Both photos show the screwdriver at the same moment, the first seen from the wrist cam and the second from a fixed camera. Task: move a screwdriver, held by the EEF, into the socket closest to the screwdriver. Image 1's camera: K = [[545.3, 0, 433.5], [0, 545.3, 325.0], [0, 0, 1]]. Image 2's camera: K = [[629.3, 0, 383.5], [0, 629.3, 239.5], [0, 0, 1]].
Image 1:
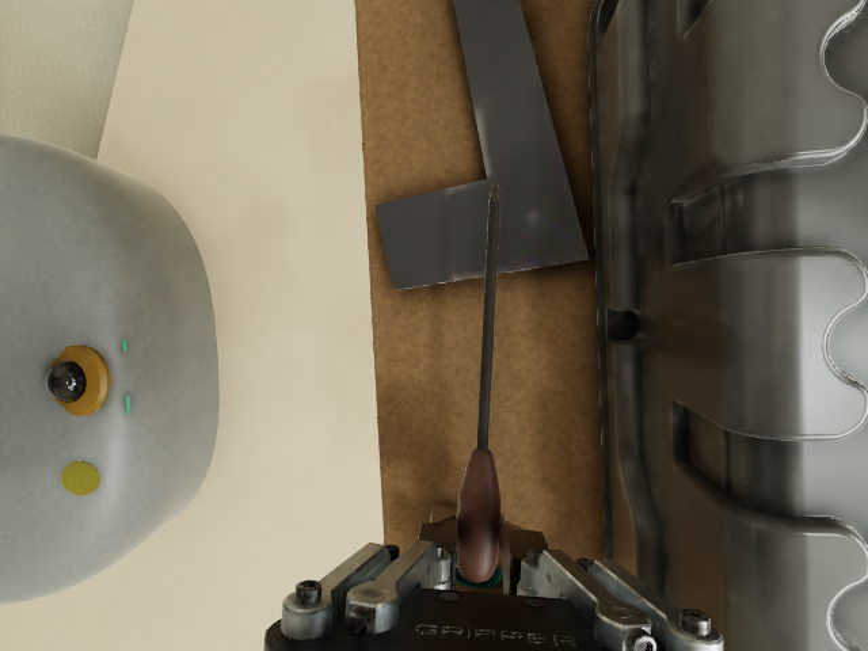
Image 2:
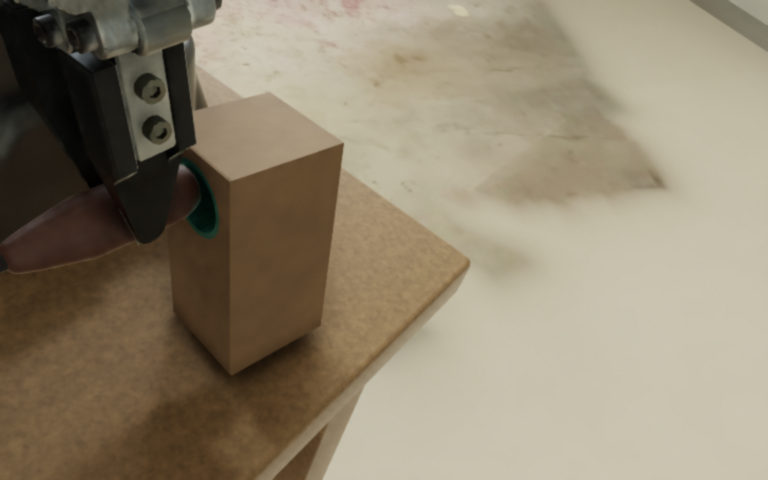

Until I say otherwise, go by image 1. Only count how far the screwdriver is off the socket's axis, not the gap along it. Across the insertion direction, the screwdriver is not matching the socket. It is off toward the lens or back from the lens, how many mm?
Toward the lens, 6.1 mm.
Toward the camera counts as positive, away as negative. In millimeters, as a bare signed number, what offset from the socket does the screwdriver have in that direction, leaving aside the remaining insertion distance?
6.1
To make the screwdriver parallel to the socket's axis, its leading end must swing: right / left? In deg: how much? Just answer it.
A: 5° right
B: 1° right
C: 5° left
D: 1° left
C
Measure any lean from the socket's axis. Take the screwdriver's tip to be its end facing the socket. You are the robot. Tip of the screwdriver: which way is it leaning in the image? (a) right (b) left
a
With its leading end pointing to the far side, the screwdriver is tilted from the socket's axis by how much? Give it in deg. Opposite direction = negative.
-1
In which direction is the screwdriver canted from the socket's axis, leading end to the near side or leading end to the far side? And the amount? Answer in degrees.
1° to the near side
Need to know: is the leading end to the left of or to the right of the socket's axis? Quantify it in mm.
0.6 mm right
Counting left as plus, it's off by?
-0.6 mm
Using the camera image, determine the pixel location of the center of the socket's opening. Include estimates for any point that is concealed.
(474, 571)
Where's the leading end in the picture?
(475, 576)
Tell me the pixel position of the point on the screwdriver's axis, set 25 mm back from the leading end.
(478, 515)
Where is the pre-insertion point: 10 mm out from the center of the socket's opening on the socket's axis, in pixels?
(477, 548)
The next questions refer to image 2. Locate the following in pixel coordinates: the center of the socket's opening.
(195, 198)
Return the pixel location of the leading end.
(190, 183)
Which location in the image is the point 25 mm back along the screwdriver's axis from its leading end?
(109, 217)
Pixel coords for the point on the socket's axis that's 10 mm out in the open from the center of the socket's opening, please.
(164, 209)
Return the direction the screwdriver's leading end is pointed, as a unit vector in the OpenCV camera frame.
[0.65, -0.41, 0.64]
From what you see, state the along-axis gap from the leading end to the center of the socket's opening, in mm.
1.5
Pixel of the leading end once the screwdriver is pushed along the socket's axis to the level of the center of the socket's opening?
(194, 182)
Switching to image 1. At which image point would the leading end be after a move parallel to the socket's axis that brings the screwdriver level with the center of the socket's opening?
(475, 579)
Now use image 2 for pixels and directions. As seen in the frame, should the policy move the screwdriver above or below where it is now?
Below
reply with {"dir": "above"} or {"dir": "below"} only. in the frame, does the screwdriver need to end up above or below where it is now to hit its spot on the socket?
{"dir": "below"}
